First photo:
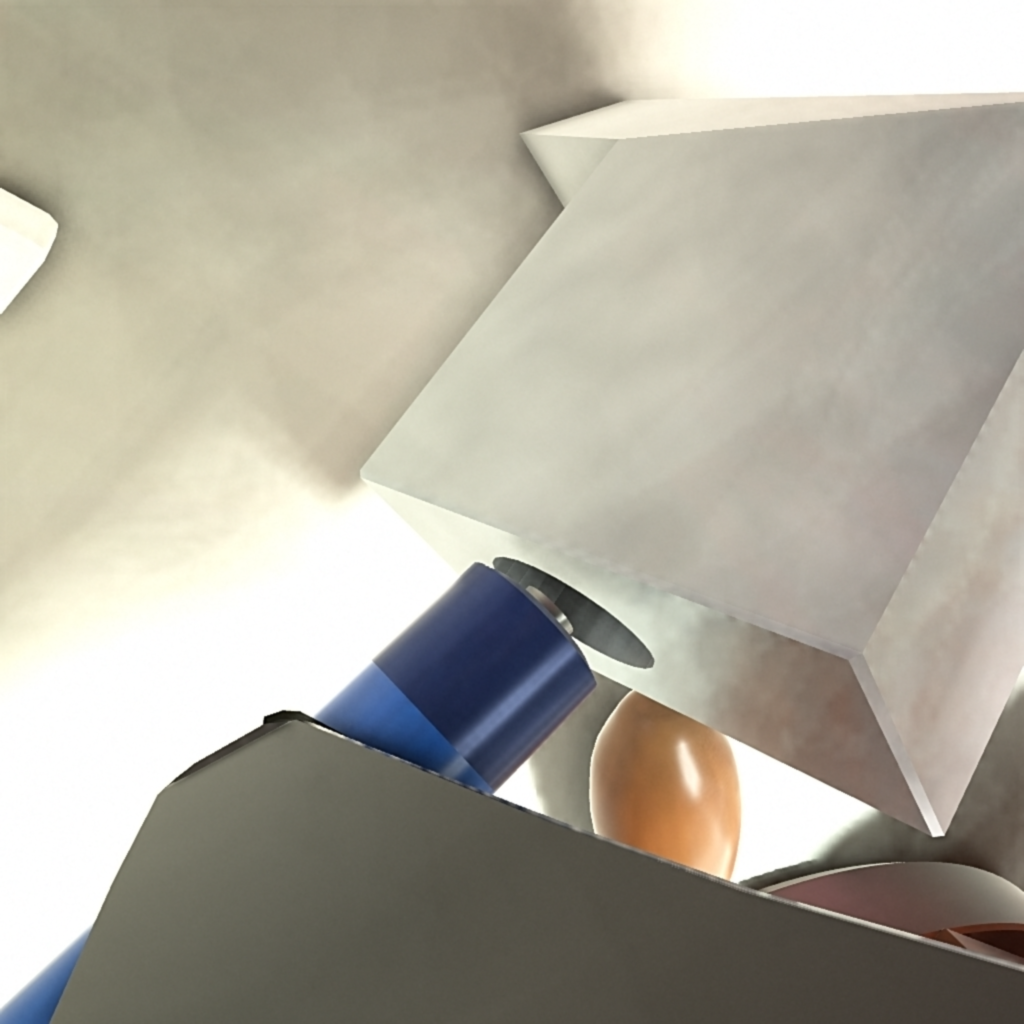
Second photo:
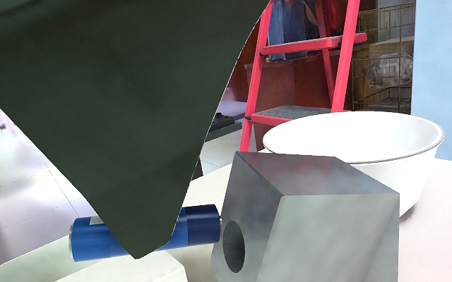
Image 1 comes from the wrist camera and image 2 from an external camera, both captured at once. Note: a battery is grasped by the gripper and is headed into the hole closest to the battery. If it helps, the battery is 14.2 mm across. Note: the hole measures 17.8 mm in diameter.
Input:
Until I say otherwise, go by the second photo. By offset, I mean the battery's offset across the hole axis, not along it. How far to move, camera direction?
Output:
3.6 mm toward the camera.

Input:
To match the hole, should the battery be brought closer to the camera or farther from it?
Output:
Closer

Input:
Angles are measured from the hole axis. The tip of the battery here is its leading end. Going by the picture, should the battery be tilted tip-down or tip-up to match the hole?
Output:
tip-down

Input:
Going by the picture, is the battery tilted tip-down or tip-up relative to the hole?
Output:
tip-up

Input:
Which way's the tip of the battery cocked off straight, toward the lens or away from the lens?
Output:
Toward

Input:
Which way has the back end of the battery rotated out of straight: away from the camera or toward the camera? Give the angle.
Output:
Away from the camera, 11°

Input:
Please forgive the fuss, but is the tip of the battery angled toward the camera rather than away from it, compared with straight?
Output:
Yes

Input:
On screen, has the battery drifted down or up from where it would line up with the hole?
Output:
Up

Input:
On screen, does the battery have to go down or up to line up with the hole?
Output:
Down

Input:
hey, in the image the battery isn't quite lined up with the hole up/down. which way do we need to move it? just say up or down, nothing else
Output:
down
